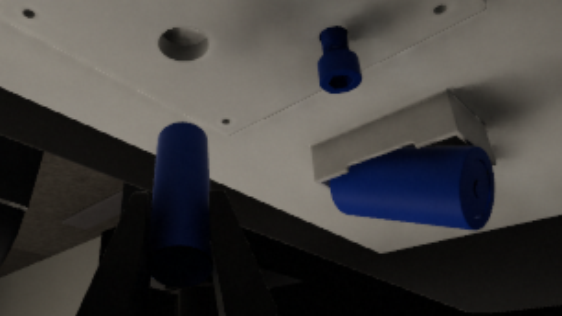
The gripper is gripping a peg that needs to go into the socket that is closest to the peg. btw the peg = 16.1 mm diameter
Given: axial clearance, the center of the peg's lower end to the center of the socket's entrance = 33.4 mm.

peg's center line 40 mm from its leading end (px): (180, 239)
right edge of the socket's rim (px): (209, 46)

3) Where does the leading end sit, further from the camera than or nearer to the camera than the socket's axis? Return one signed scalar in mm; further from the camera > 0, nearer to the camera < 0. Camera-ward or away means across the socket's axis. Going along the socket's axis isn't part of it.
+7.7

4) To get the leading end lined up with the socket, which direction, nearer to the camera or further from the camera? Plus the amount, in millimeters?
nearer, 7.7 mm
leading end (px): (182, 141)

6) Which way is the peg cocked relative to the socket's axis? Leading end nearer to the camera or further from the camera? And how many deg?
further, 22°
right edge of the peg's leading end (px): (207, 142)

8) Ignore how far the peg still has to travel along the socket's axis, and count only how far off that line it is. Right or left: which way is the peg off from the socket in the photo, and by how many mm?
Right, 1.1 mm

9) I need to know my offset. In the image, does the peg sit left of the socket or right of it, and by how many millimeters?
Right of it, 1.1 mm
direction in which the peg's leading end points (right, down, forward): [0.00, -0.62, 0.79]
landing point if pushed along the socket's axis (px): (186, 59)
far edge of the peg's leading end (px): (181, 160)
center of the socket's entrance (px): (183, 45)
